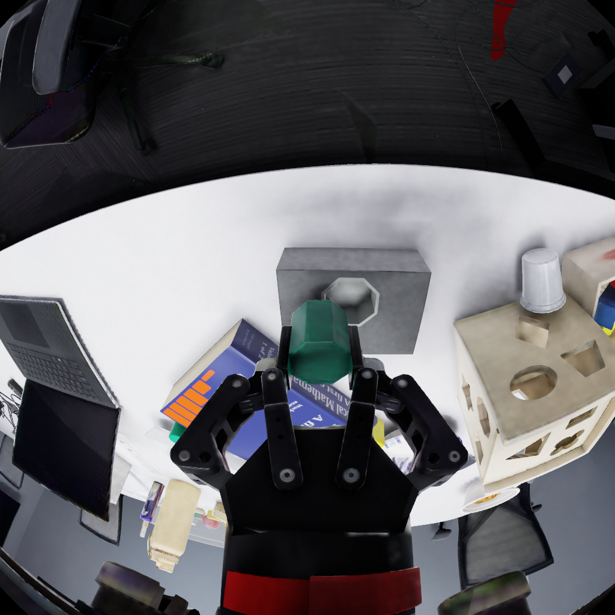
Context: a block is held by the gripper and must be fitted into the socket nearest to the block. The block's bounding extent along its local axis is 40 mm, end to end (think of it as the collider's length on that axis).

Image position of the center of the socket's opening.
x=350, y=303

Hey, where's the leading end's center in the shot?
x=319, y=321

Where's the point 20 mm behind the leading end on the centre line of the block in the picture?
x=319, y=341

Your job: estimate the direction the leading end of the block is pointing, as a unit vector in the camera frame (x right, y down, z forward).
[0.02, -0.59, 0.80]

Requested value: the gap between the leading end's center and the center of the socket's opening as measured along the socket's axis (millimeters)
23

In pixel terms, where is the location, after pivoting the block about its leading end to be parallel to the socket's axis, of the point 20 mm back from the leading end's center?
x=318, y=340

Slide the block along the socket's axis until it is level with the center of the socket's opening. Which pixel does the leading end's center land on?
x=320, y=303

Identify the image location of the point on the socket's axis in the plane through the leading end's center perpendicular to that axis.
x=351, y=321

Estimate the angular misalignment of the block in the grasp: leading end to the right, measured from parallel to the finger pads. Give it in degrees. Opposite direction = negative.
-0.8

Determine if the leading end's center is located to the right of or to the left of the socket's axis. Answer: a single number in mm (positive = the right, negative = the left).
-22

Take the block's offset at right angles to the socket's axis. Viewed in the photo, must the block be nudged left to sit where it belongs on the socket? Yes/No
No

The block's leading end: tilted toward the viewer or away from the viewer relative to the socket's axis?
toward

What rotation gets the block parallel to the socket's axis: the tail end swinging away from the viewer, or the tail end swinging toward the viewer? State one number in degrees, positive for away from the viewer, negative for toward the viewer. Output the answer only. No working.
-2.4

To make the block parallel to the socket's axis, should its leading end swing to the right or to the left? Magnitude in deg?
3.4 degrees right

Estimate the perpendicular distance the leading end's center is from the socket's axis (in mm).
22
